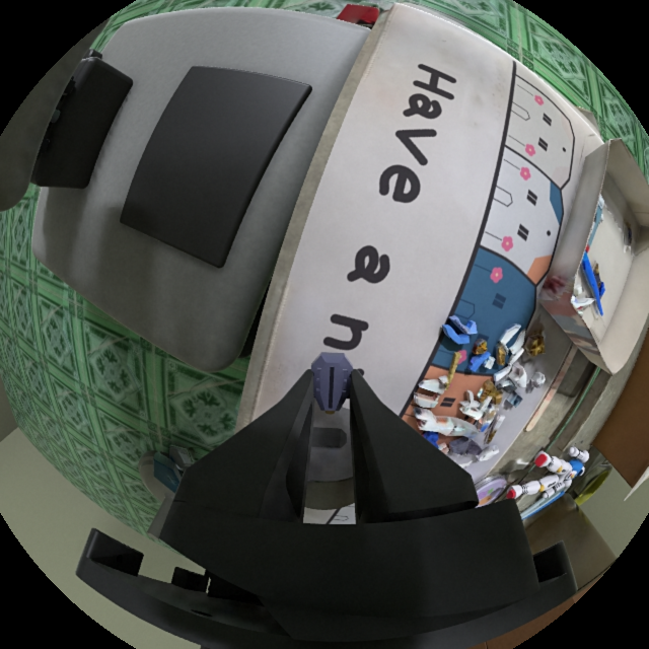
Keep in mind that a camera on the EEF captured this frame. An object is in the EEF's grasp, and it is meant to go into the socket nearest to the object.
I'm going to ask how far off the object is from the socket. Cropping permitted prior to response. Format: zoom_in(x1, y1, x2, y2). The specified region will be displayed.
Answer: zoom_in(260, 350, 420, 510)
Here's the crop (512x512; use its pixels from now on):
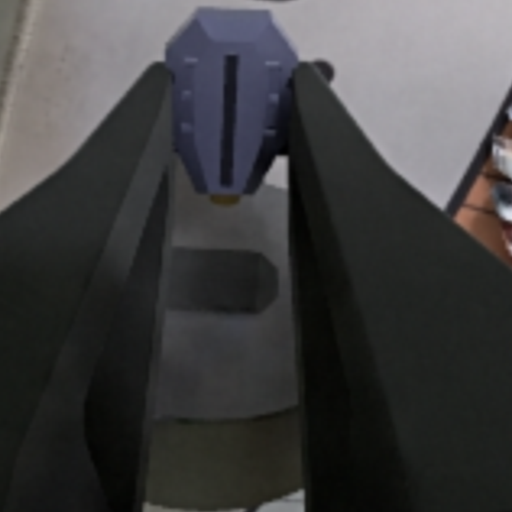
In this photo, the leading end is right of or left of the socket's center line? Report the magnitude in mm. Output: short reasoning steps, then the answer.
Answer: Leading end at (225, 197), socket at (208, 279)
Gap along the axis ≈ 19.0 mm
Pushed straight in, it lands at (220, 290)
Its miss has a component of 12.2 px right
Scale that way ≈ 6.3 px/mm
Offset = 12.2 / 6.3 = 1.9 mm
=> Right, 1.9 mm
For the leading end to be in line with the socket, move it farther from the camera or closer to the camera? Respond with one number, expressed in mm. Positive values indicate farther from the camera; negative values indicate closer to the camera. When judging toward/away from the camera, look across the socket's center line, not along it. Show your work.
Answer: Leading end at (225, 197), socket at (208, 279)
Gap along the axis ≈ 19.0 mm
Pushed straight in, it lands at (220, 290)
Its miss has a component of 11.0 px closer to the camera
Scale that way ≈ 4.16 px/mm
Offset = 11.0 / 4.16 = 2.6 mm
=> 2.6
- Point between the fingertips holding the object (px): (232, 94)
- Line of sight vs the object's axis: 58°
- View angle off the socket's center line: 47°
